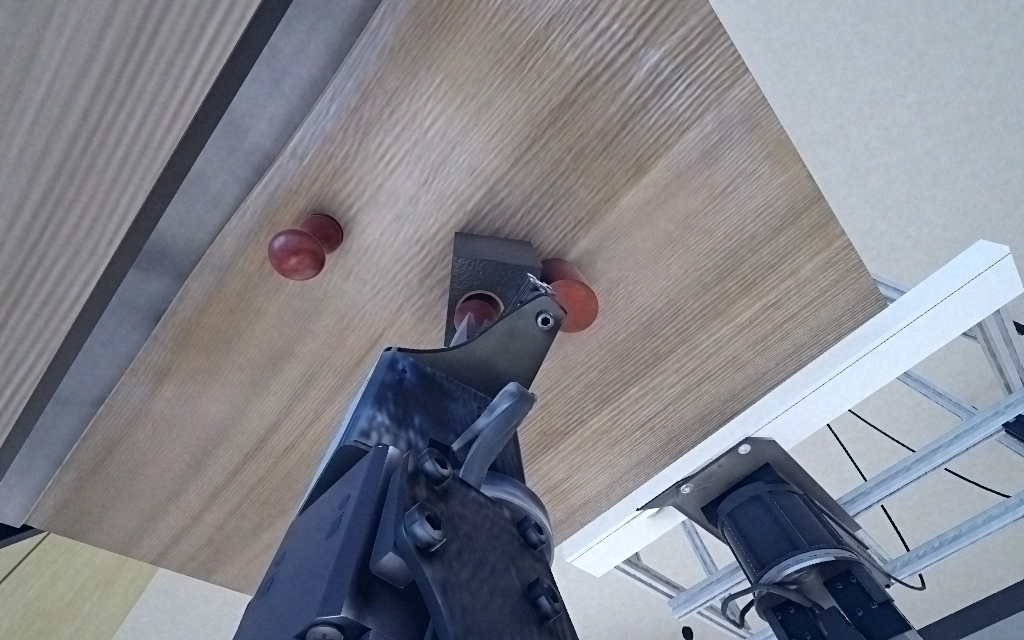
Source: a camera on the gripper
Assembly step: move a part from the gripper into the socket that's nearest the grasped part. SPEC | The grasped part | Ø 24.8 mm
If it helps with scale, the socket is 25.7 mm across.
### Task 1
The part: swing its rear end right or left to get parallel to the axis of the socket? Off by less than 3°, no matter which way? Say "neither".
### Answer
neither

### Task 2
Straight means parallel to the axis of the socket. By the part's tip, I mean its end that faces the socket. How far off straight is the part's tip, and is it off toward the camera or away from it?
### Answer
8°, away from the camera

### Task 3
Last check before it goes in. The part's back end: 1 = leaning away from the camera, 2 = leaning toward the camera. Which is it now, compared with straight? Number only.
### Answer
2

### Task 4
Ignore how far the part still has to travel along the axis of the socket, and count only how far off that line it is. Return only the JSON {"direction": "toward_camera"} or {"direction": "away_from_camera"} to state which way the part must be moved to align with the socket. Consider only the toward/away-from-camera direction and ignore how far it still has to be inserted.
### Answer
{"direction": "toward_camera"}

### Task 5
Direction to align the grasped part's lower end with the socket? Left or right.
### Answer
Right

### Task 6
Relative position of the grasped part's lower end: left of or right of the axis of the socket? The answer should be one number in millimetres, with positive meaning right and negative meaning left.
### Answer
-3
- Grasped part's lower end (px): (475, 319)
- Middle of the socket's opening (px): (480, 312)
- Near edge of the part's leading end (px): (474, 299)
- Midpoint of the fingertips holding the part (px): (469, 347)
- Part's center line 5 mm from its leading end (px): (475, 322)
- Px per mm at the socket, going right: 1.7
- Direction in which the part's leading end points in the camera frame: [-0.11, -0.33, 0.94]
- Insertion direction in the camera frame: [-0.10, -0.46, 0.88]
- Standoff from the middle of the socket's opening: 4 mm
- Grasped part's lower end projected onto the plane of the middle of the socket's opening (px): (475, 316)
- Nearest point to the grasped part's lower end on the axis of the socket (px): (480, 316)
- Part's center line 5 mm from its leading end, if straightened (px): (475, 323)
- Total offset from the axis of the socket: 4 mm
